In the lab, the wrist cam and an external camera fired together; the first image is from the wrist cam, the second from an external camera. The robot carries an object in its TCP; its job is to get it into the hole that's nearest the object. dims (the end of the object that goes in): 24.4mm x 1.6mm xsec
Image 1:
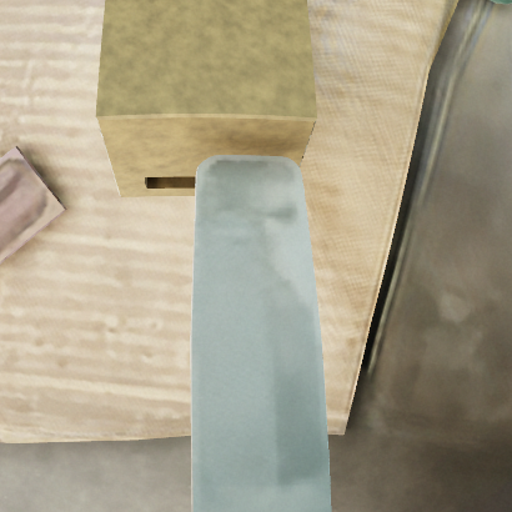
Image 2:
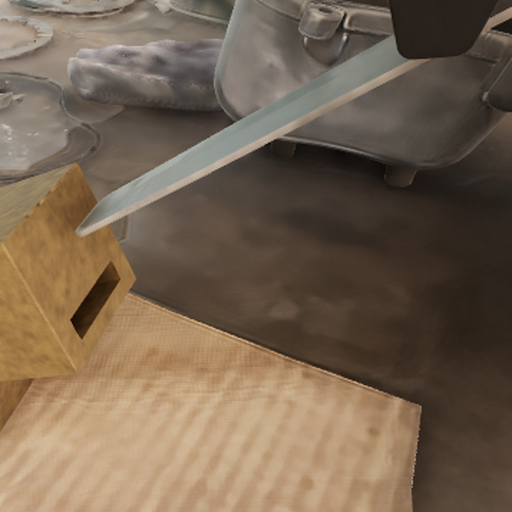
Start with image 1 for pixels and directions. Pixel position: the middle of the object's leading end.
(249, 156)
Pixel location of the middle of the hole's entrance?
(204, 182)
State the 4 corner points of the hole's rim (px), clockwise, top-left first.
(143, 177), (264, 177), (262, 189), (145, 188)
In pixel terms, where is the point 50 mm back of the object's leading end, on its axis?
(260, 365)
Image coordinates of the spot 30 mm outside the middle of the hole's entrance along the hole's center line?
(204, 294)
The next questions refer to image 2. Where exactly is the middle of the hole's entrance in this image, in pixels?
(96, 298)
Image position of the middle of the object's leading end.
(87, 219)
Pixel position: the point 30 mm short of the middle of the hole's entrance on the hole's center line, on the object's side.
(190, 281)
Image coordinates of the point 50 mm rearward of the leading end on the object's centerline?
(237, 138)
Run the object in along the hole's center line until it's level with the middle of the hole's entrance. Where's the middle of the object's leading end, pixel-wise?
(79, 221)
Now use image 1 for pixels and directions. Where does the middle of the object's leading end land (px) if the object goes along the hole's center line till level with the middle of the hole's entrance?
(249, 145)
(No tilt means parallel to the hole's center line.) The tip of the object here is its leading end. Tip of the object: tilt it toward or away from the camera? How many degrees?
Toward, 11°
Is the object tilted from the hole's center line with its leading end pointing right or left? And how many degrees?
Left, 1 degree
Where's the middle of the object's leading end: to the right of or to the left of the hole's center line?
Right
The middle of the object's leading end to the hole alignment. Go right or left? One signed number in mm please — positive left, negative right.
11
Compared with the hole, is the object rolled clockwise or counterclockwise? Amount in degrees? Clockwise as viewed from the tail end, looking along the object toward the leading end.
Clockwise, 1 degree
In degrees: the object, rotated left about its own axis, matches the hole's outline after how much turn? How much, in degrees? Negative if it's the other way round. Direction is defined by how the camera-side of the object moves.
1
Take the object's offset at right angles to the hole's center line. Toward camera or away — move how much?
20 mm away from the camera.
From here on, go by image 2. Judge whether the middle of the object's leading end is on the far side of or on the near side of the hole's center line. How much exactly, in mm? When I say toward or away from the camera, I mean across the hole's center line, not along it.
0 mm
